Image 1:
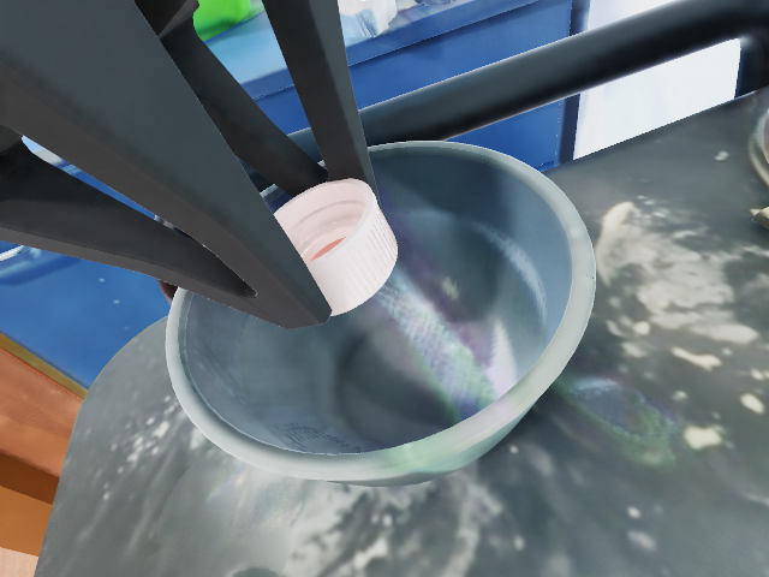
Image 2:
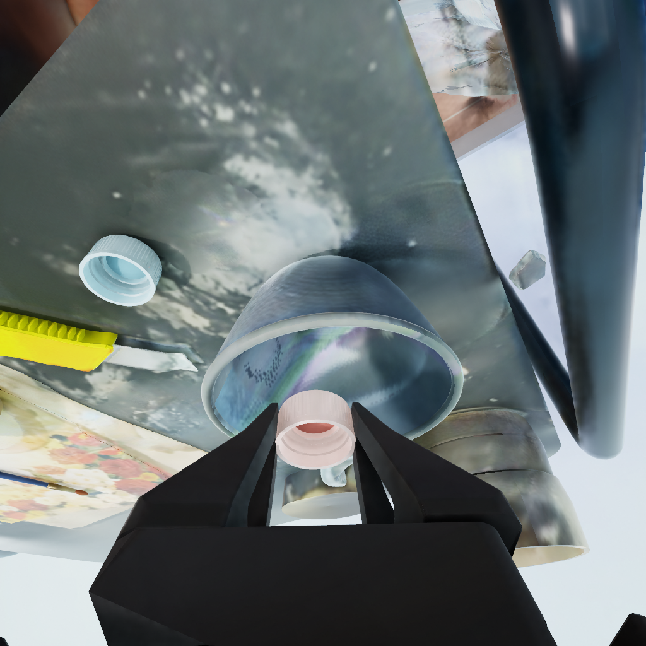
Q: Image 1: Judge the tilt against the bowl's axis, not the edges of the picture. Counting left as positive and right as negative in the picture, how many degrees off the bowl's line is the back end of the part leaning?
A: 9.5°
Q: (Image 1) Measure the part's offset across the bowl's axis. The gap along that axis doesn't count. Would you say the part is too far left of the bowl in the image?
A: Yes
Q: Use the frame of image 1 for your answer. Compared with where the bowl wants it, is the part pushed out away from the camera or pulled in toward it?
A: Pulled in
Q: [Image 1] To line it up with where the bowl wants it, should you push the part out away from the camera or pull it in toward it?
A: Push out
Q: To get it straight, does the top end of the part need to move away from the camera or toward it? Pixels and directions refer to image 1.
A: Toward
